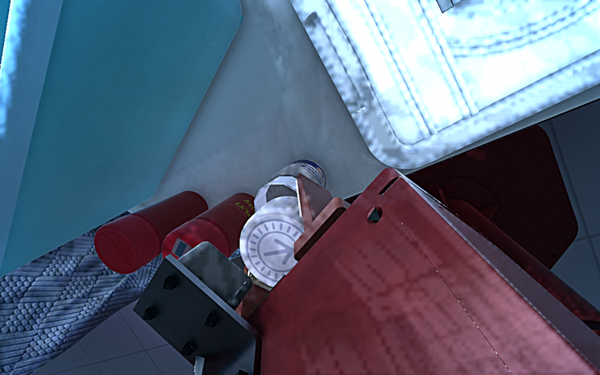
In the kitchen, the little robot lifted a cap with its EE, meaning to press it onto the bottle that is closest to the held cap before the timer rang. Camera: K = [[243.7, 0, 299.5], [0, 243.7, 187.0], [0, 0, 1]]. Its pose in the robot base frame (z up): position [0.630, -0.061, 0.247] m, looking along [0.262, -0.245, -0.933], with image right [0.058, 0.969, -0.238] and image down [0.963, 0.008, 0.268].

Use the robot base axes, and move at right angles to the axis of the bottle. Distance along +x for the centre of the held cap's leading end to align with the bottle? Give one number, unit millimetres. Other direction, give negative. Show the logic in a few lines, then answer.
Move right ≈ -17.5 mm, along [0.06, 1.00, 0.00]
Move down in the image ≈ -2.6 mm, along [1.00, -0.06, 0.00]
x: -17.5 × 0.06 + -2.6 × 1.0 = -3.6 mm
=> -3.6
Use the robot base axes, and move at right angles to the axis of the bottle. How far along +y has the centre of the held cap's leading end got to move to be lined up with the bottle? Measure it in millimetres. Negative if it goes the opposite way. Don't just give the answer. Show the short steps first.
Move right ≈ -17.5 mm, along [0.06, 1.00, 0.00]
Move down in the image ≈ -2.6 mm, along [1.00, -0.06, 0.00]
y: -17.5 × 1.0 + -2.6 × -0.06 = -17.3 mm
=> -17.3
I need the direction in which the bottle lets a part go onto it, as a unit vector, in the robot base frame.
[0.00, 0.00, -1.00]
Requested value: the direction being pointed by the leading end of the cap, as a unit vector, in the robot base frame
[0.02, 0.00, -1.00]
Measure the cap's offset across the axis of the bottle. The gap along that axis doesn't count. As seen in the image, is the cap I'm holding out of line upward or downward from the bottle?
downward
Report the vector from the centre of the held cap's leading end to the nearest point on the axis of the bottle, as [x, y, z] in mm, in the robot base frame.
[-3.6, -17.3, 0.0]
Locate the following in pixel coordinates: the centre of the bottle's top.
[279, 208]
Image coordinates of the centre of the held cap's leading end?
[291, 232]
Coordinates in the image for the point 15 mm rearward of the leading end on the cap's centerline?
[283, 244]
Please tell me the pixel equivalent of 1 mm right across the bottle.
1.3
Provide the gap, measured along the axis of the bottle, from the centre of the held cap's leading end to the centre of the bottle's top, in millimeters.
30.7
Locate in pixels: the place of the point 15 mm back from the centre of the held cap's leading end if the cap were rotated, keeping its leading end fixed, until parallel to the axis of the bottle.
[283, 244]
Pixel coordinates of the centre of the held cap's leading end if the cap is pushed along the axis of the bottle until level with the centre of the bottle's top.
[302, 214]
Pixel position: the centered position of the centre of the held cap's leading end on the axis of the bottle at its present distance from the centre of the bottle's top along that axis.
[263, 225]
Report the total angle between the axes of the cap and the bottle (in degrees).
1
